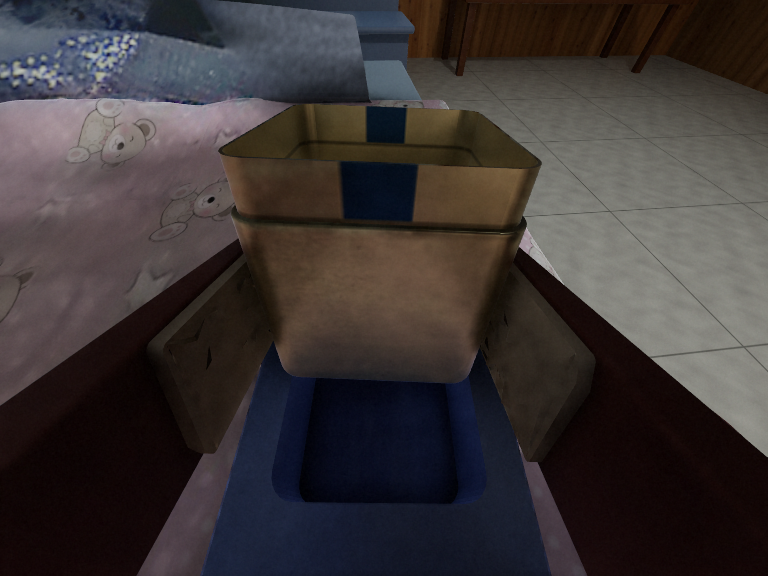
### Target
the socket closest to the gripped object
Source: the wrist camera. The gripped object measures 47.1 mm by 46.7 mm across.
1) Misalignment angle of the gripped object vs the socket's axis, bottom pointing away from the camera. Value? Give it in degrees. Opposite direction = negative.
-11

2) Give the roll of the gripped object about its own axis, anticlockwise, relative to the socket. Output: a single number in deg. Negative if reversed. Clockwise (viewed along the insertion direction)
-2

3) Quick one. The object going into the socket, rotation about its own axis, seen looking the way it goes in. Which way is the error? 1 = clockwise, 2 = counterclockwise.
1

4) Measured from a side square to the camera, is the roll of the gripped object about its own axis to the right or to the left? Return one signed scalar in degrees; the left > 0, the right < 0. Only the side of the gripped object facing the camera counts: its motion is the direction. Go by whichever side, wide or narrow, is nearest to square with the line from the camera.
1

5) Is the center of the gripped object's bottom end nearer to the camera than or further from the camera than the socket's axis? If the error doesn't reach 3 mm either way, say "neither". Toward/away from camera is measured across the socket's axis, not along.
further

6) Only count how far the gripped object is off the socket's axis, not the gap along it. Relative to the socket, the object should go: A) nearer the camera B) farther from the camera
A

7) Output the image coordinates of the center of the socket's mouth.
(380, 390)

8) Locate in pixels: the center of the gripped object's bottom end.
(379, 311)

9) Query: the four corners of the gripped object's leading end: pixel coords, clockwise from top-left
(316, 263), (447, 268), (474, 385), (275, 377)

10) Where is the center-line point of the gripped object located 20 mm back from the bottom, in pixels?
(380, 255)

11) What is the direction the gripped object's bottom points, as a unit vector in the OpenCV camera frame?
[-0.03, 0.76, 0.65]

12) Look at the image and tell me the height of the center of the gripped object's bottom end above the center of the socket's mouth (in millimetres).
5.4

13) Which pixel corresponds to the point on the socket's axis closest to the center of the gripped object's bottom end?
(380, 382)

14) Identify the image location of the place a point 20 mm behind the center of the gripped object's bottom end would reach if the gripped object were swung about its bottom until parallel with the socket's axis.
(379, 265)

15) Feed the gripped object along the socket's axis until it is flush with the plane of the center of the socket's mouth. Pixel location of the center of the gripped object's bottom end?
(379, 321)
